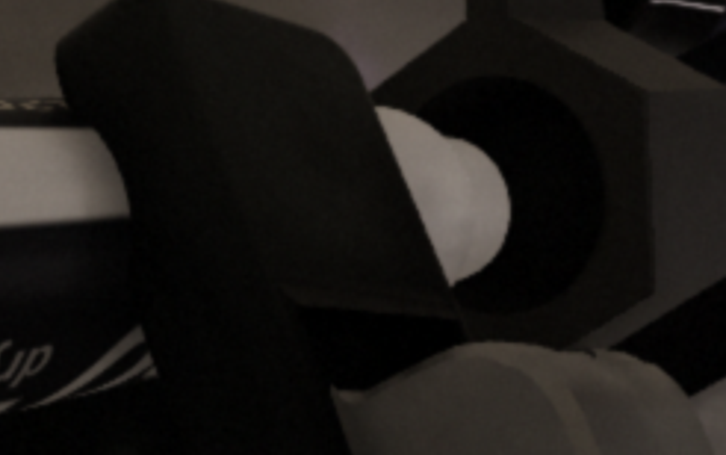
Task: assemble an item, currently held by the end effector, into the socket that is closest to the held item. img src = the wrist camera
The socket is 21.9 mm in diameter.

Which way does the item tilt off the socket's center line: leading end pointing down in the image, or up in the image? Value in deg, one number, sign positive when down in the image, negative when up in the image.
1

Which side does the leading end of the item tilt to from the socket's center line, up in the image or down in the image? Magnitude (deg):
Down, 1°

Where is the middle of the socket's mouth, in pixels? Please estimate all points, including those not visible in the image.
(493, 195)

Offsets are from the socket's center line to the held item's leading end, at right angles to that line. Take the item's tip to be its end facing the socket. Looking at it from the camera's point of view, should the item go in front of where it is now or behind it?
behind

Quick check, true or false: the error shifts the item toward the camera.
True

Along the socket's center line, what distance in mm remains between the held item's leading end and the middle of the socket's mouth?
14.9 mm

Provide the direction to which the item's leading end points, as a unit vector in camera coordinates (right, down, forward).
[0.45, -0.02, 0.89]

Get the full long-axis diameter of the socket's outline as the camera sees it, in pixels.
240 px

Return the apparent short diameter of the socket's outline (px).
213 px

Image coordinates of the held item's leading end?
(443, 209)

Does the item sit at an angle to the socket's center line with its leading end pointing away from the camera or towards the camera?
Away

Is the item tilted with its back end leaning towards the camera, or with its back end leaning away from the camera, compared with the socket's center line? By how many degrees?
Towards, 3°

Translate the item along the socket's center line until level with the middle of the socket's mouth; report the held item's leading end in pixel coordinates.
(521, 198)

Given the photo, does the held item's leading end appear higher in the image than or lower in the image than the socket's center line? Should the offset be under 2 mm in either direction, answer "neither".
neither

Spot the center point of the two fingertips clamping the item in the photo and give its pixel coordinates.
(89, 135)

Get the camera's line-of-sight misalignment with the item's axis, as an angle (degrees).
25°

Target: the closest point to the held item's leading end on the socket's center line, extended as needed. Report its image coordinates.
(414, 206)

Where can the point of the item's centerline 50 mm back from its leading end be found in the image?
(90, 244)

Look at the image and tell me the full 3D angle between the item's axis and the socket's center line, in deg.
4°
